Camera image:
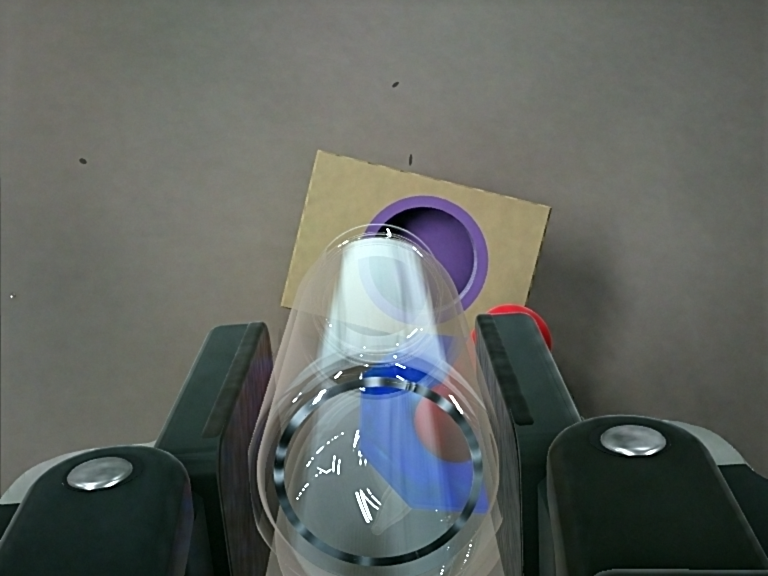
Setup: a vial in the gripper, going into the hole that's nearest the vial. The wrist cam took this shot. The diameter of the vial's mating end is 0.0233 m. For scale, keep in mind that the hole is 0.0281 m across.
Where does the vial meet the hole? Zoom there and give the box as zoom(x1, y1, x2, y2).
zoom(190, 156, 610, 576)
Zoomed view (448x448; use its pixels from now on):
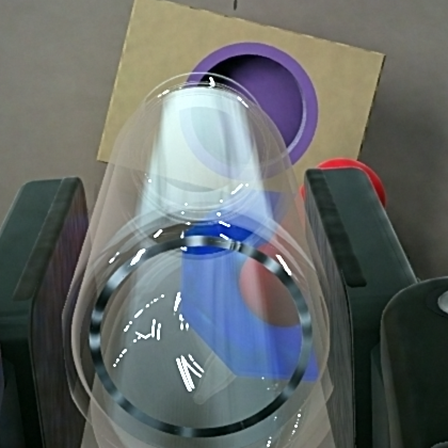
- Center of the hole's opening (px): [248, 112]
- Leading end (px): [199, 139]
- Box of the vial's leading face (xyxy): [129, 70, 269, 204]
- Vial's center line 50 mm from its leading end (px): [200, 256]
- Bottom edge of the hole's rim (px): [248, 169]
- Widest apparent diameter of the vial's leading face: 139 px
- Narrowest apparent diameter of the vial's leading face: 133 px
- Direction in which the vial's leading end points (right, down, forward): [-0.01, -0.27, 0.96]
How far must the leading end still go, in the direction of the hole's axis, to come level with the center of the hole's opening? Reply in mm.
Hard to tell when looking along the axis: probably 69 to 93 mm. A side view would settle it.
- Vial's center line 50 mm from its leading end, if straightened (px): [174, 167]
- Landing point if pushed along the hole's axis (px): [216, 120]
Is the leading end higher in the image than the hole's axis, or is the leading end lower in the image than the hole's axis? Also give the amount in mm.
Lower, 2.0 mm
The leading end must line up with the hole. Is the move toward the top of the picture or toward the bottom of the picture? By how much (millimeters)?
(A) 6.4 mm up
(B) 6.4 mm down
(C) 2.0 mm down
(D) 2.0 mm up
D
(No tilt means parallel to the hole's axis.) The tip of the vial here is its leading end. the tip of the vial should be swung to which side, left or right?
right
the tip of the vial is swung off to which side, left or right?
left
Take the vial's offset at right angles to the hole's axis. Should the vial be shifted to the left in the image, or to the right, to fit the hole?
It should be shifted to the right.
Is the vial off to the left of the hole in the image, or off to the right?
It's off to the left.
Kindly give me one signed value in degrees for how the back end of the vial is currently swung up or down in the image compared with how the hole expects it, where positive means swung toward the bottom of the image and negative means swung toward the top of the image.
+12°
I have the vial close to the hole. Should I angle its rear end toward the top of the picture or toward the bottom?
Top
